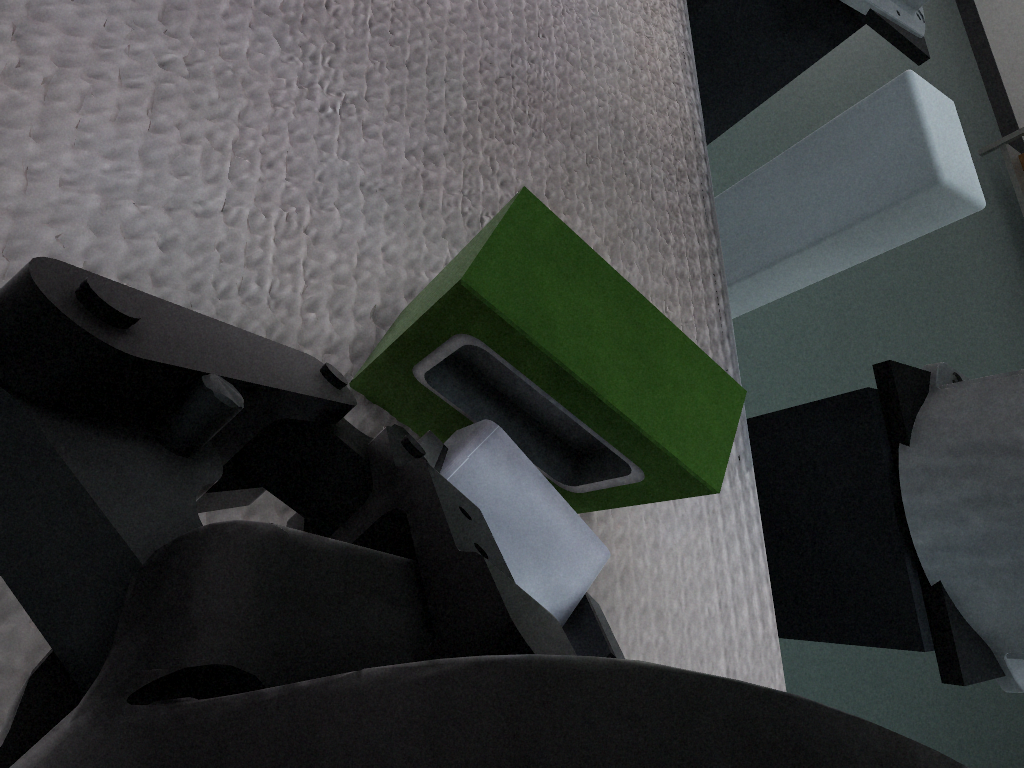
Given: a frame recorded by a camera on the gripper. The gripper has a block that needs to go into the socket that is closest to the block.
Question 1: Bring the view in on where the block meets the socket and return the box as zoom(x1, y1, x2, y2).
zoom(370, 270, 810, 710)
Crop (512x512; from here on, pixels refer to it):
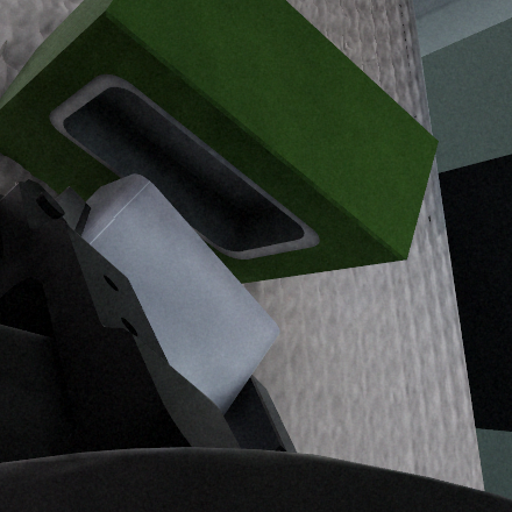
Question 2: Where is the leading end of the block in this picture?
(186, 259)
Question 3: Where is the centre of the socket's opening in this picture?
(180, 178)
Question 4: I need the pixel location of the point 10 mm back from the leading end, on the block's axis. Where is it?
(159, 291)
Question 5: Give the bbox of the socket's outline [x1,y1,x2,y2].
[56, 80, 313, 254]
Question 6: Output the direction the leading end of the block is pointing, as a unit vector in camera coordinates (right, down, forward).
[0.61, -0.63, 0.49]
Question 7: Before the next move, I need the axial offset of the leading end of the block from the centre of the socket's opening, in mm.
9 mm
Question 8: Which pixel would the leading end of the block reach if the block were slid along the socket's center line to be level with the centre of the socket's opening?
(201, 226)
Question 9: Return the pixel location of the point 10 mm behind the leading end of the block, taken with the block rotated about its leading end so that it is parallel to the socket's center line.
(168, 297)
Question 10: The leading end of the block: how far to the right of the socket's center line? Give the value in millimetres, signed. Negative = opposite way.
+9
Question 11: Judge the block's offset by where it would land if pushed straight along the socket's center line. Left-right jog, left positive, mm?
9 mm
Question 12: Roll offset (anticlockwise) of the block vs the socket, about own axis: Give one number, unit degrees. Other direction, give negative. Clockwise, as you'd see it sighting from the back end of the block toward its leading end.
+1
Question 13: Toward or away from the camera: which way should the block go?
Toward the camera
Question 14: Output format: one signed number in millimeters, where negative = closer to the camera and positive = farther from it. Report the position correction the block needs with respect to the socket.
-17
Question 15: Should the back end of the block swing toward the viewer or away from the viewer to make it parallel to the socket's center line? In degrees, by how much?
Away, 1°
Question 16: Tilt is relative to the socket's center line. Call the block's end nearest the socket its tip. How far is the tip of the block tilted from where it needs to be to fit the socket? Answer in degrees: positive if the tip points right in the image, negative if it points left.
+14°
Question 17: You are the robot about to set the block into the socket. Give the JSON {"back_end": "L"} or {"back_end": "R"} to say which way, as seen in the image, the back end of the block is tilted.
{"back_end": "L"}
